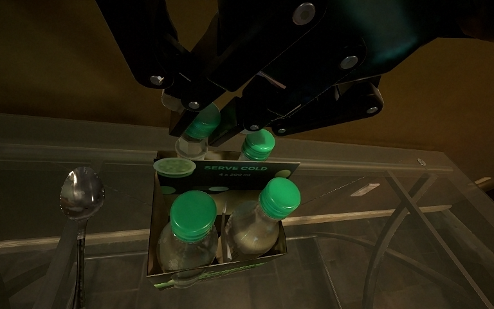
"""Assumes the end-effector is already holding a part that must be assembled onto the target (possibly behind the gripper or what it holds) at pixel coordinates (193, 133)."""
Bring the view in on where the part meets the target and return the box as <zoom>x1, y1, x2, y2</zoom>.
<zoom>160, 80, 260, 180</zoom>
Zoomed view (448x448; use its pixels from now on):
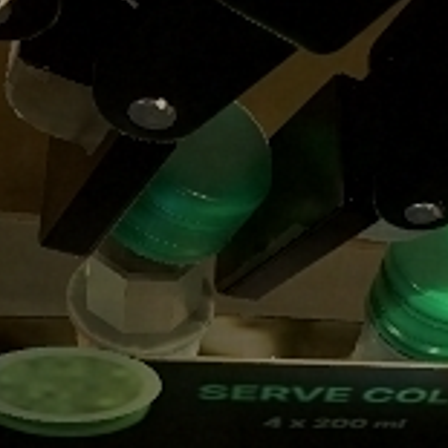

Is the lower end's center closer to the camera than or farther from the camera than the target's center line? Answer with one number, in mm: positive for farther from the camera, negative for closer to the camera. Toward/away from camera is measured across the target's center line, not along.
2.2

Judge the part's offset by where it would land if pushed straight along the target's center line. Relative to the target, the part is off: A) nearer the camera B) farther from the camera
B

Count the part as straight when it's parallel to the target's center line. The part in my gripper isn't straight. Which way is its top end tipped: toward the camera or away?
Toward the camera.

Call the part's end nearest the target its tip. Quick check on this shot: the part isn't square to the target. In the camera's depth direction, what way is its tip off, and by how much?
Away from the camera, 8°

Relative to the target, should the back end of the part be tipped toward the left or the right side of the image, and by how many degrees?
Toward the left side, 20 degrees

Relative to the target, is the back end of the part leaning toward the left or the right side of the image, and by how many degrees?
Toward the right side, 20 degrees

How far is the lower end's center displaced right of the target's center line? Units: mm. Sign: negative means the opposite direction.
1.3

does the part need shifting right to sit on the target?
no

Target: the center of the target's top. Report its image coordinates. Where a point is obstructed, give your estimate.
x=148, y=238

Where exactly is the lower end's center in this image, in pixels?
x=160, y=199

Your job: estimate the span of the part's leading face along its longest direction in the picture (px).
162 px

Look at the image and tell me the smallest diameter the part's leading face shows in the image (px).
113 px

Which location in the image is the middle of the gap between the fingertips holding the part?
x=156, y=224

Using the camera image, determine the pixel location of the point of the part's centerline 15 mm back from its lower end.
x=200, y=146

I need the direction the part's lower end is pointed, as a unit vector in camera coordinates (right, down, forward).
[-0.59, 0.44, 0.68]

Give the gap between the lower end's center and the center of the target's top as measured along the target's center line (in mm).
6.9 mm

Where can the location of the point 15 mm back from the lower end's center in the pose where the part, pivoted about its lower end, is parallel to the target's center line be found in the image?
x=167, y=127
